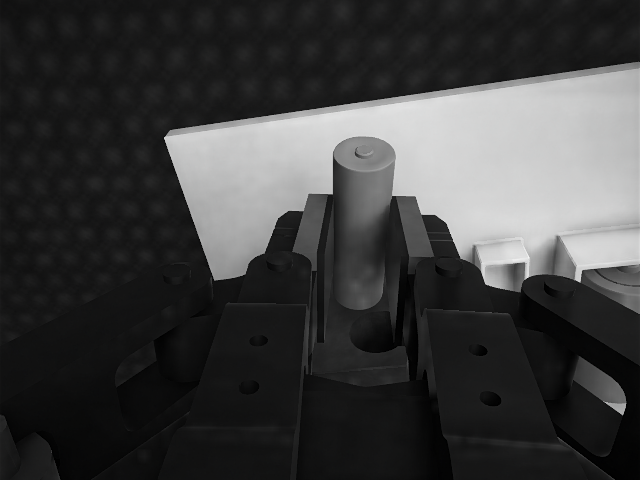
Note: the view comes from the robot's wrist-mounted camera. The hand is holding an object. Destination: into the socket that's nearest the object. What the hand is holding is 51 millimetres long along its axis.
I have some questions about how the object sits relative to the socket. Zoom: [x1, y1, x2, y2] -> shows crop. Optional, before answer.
[240, 120, 510, 390]
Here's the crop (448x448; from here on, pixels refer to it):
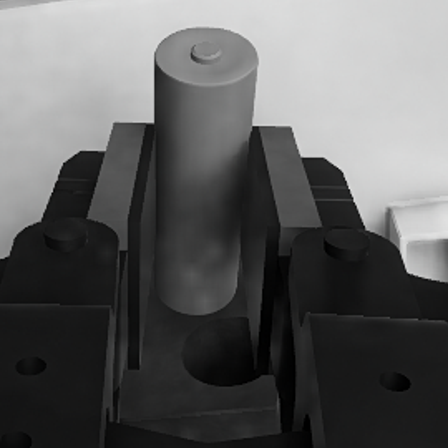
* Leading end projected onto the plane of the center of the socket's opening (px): [202, 326]
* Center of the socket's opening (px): [229, 350]
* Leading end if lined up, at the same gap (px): [222, 307]
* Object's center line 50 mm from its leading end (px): [206, 53]
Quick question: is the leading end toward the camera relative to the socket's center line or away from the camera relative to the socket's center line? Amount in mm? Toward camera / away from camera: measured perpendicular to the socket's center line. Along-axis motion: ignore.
Away, 7.4 mm
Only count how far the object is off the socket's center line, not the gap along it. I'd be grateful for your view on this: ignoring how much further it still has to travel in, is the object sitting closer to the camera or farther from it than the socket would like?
farther
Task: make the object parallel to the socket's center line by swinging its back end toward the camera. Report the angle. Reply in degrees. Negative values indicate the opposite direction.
-10
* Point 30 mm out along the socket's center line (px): [208, 216]
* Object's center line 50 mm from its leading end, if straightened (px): [150, 32]
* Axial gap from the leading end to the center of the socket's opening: 10.1 mm
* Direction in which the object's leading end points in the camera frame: [0.02, 0.73, 0.68]
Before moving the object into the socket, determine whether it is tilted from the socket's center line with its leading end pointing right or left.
Left
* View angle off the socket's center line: 46°
